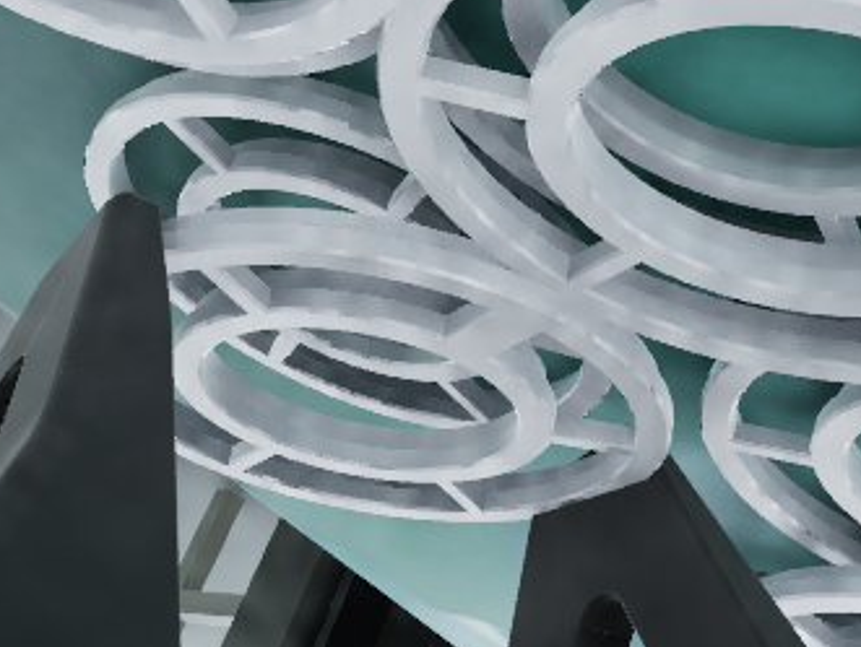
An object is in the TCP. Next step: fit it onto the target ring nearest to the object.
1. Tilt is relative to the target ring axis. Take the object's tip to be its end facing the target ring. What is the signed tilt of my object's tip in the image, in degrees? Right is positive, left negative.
-12°
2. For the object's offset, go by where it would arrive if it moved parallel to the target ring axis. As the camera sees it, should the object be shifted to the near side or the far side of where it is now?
the far side
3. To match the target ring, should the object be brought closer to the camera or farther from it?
Farther
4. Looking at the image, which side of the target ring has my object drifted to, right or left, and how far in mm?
Right, 5 mm
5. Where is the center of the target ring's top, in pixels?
(338, 283)
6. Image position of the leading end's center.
(367, 359)
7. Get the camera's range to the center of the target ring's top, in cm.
14.0 cm
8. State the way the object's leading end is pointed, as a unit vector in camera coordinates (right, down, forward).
[0.17, -0.82, 0.55]
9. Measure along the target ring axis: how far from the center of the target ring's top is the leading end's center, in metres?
0.008 m
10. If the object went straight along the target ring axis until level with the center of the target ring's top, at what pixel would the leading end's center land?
(399, 288)
